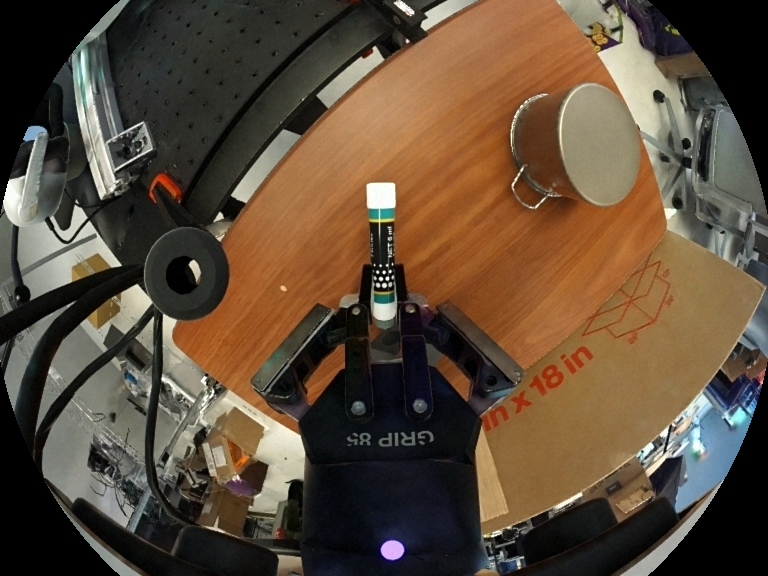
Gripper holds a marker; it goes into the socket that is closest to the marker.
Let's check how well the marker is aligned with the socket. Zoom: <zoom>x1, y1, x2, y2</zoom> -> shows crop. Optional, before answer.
<zoom>290, 210, 460, 380</zoom>
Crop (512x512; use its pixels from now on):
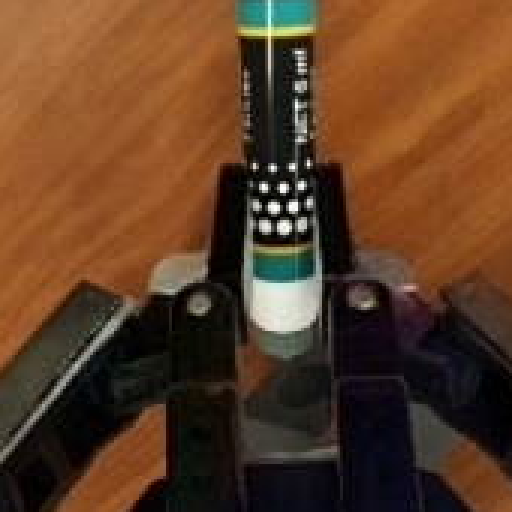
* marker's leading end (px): (285, 359)
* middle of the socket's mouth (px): (308, 385)
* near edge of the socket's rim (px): (316, 402)
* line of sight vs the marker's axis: 61°
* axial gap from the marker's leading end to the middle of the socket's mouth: 1.79 cm
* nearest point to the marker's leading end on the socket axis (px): (284, 333)
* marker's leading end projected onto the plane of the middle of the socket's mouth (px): (310, 412)
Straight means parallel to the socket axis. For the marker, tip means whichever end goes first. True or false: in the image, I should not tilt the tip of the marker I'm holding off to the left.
True
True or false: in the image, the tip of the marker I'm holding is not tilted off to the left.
False
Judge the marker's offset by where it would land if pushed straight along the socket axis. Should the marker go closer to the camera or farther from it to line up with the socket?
Farther
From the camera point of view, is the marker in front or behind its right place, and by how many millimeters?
In front, 12.0 mm
